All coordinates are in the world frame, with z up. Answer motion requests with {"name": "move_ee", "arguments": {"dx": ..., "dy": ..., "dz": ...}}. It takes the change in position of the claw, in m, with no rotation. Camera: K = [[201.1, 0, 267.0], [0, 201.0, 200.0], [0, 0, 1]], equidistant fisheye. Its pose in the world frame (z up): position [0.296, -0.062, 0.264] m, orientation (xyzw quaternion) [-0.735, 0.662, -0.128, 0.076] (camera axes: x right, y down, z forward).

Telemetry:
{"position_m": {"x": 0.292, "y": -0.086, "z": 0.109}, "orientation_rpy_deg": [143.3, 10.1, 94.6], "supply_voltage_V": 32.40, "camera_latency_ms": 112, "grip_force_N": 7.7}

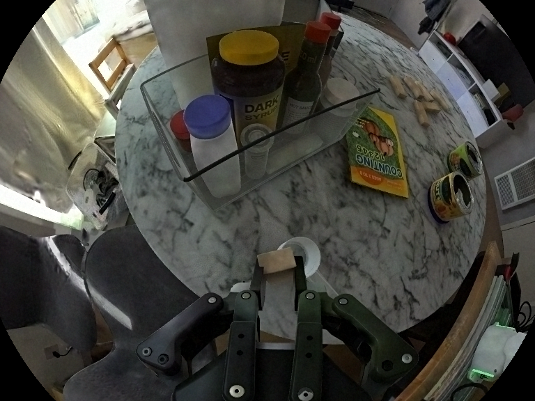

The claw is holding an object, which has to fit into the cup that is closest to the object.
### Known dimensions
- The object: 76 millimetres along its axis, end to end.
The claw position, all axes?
{"x": 0.292, "y": -0.086, "z": 0.109}
